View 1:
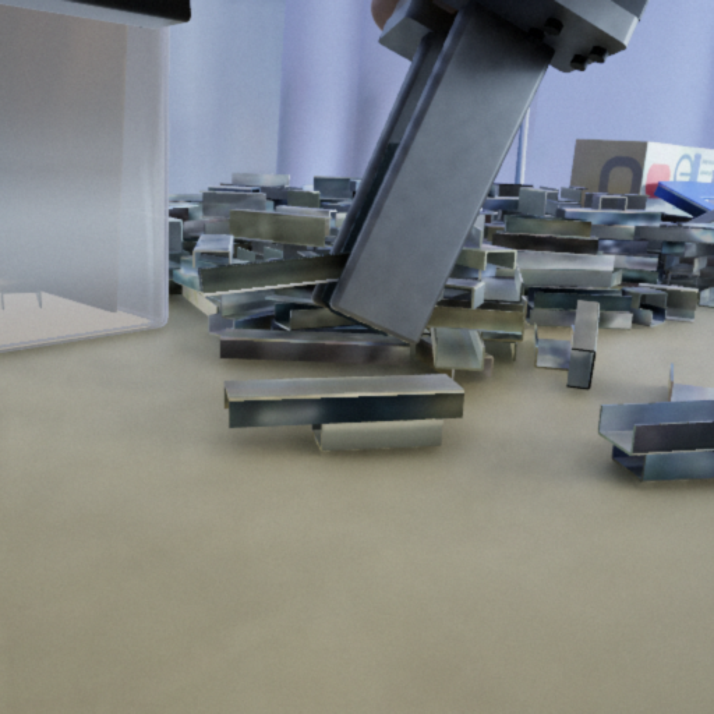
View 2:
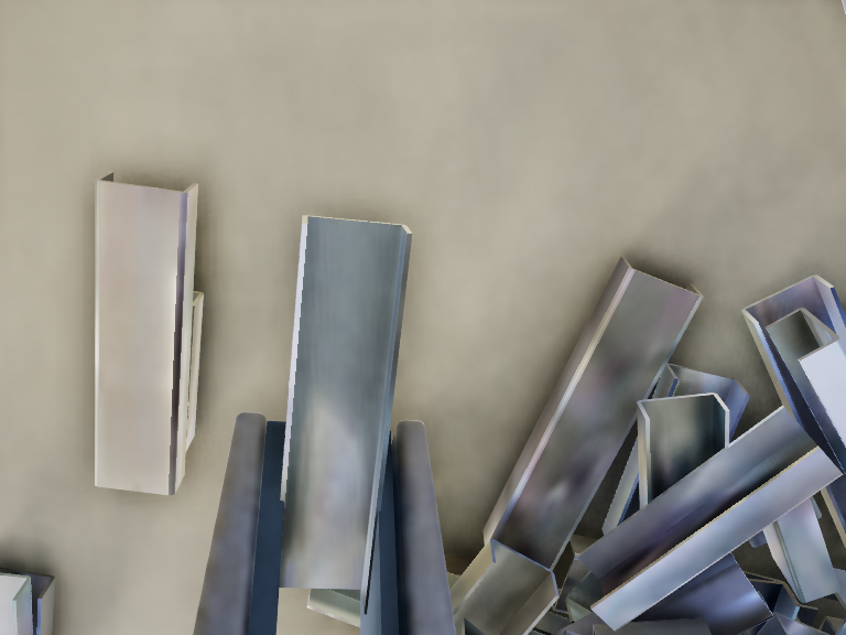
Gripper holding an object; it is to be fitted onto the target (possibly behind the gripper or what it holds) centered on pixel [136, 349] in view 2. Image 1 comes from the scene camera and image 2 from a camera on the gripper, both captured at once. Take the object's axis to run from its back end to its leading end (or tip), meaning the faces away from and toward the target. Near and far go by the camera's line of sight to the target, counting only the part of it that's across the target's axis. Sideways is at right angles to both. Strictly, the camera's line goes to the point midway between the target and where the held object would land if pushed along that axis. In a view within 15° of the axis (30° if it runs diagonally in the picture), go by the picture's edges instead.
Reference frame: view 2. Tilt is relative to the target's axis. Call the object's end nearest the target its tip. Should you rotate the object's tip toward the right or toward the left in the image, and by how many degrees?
Toward the right, 4°

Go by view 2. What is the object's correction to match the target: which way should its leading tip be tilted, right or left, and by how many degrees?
Right, 4 degrees

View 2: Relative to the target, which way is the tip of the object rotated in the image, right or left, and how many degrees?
Left, 4 degrees

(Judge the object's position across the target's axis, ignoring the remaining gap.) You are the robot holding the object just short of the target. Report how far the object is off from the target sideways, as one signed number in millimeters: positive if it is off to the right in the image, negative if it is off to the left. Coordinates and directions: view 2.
+28 mm

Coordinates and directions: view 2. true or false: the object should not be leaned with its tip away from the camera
true
